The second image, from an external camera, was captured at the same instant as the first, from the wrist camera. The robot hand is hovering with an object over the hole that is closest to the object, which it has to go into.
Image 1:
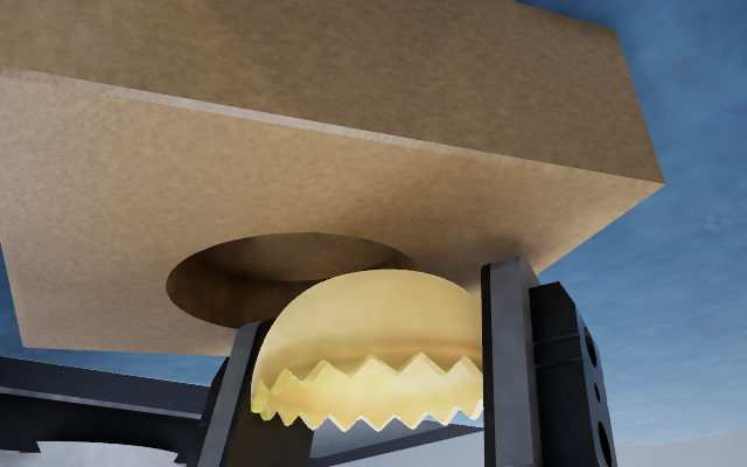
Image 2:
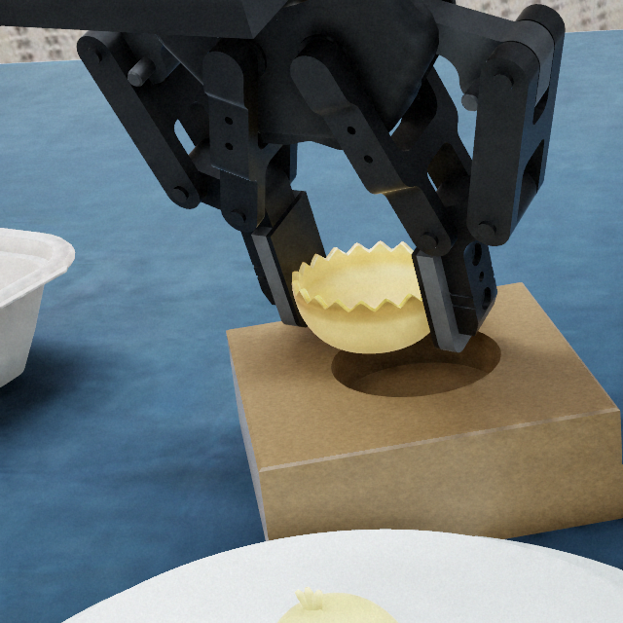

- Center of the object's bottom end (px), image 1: [380, 293]
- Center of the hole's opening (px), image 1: [297, 291]
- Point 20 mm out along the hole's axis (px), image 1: [299, 393]
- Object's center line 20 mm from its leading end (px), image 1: [385, 399]
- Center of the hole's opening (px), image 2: [415, 358]
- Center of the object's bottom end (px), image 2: [376, 336]
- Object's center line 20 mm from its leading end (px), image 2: [371, 274]
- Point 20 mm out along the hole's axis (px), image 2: [409, 295]
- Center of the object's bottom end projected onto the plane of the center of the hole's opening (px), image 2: [377, 345]
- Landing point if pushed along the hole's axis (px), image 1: [378, 279]
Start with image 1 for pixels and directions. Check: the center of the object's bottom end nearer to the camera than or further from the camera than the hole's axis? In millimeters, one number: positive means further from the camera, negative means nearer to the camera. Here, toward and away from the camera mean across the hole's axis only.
-3.6
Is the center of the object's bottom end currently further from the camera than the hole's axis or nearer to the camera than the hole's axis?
Nearer
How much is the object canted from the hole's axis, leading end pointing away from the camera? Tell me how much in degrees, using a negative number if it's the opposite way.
-1
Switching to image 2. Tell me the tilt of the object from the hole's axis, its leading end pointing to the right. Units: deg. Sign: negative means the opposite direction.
-1
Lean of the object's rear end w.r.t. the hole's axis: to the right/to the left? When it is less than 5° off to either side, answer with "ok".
ok
